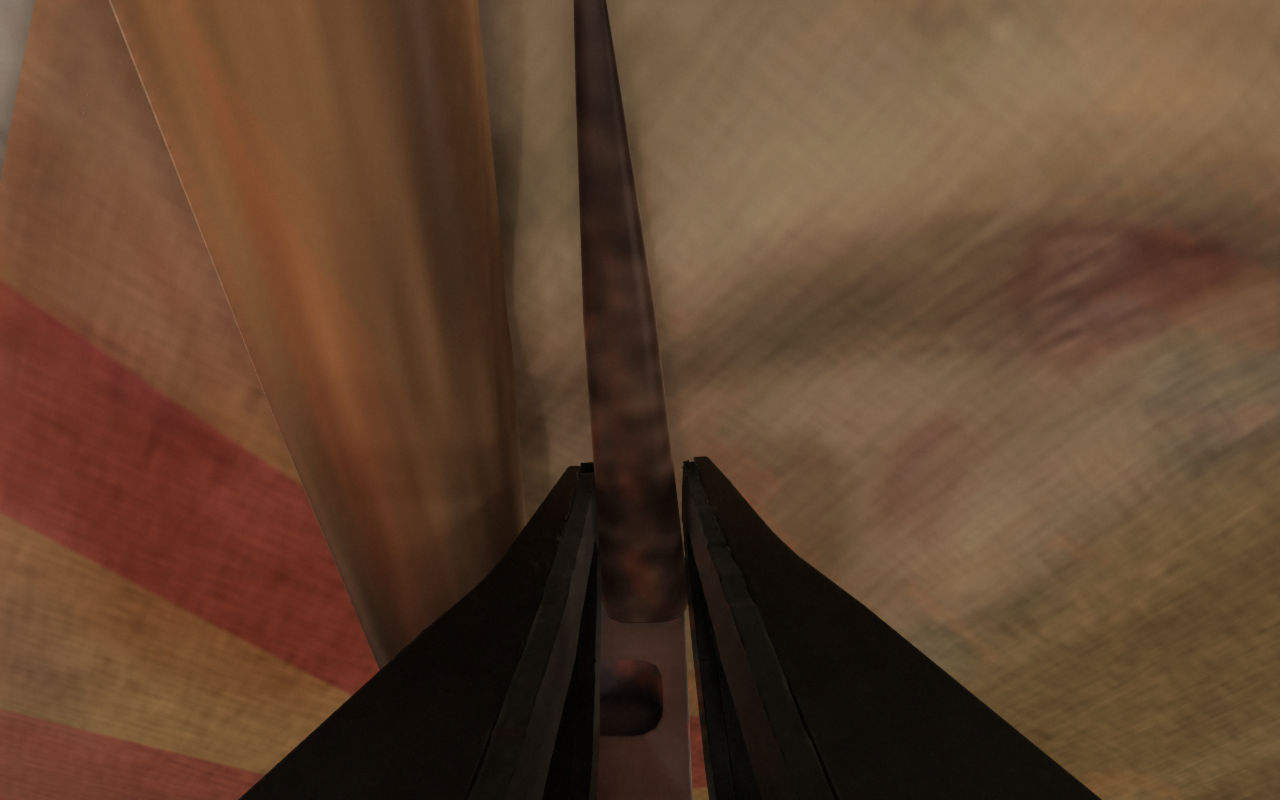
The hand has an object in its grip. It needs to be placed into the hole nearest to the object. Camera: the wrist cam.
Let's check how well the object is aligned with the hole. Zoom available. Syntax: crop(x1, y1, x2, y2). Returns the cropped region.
crop(360, 120, 1040, 800)
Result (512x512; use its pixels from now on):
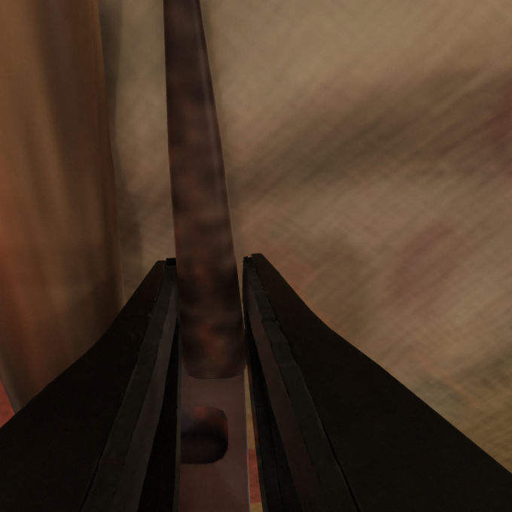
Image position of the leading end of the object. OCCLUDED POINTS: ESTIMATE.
x=215, y=357
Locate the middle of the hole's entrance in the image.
x=196, y=433
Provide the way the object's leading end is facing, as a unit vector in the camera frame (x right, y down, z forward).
[0.08, 0.92, 0.37]
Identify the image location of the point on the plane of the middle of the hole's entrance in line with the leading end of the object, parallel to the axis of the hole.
x=223, y=435
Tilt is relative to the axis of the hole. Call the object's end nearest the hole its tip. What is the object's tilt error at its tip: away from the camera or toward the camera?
The tip is off by 7° toward the camera.
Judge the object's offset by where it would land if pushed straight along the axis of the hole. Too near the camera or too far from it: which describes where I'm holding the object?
Too near the camera.
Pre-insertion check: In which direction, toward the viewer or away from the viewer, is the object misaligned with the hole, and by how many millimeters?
Toward the viewer, 2 mm
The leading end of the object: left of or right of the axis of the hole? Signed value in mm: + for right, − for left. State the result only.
+8
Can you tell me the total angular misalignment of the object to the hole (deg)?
7°
